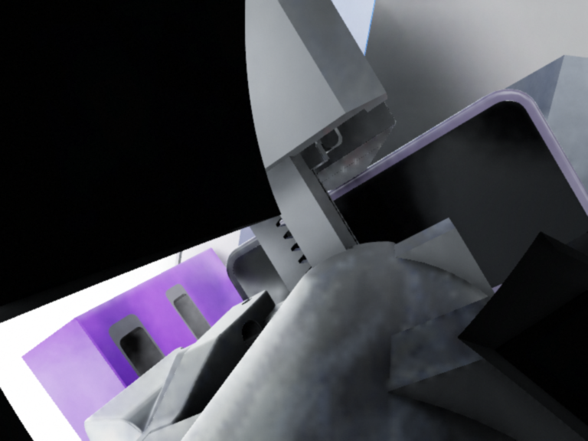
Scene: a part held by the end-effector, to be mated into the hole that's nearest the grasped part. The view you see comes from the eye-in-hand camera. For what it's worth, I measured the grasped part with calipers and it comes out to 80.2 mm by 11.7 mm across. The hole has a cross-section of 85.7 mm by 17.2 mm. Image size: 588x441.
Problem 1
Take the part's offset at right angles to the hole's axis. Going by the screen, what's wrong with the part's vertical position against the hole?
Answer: It's high

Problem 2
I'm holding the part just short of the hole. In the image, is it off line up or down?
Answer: up

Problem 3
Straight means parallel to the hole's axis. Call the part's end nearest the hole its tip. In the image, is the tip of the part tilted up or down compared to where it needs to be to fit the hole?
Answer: up

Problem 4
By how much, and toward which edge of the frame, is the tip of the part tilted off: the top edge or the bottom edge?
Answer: 5° toward the top edge

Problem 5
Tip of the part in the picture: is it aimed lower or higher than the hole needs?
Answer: higher

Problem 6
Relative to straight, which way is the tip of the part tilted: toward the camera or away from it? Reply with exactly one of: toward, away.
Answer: away
